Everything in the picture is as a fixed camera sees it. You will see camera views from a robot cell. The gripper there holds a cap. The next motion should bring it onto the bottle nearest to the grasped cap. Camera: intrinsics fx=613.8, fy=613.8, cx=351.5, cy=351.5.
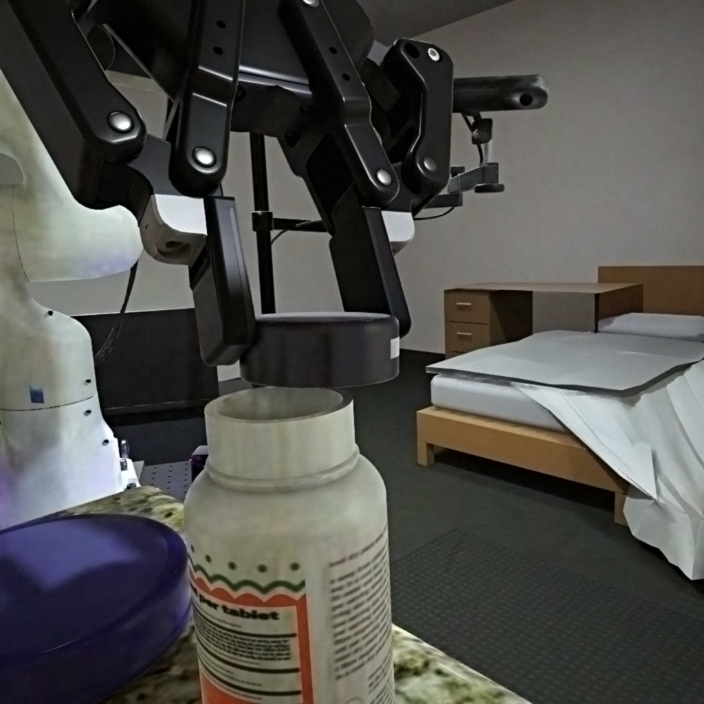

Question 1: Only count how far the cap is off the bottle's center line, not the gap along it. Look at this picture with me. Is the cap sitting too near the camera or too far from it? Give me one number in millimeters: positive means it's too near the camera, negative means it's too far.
-5.5 mm

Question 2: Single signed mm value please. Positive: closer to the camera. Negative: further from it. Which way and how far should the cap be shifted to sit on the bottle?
5.5

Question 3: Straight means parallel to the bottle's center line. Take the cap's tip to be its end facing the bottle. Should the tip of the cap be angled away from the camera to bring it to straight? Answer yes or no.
yes

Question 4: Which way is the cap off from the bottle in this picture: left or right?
right
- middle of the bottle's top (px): (279, 401)
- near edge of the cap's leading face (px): (324, 388)
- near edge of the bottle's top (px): (277, 422)
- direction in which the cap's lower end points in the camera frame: [0.01, 0.99, 0.12]
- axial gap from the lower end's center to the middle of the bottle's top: 4.9 mm
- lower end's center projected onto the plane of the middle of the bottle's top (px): (321, 393)
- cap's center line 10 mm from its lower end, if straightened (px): (317, 335)
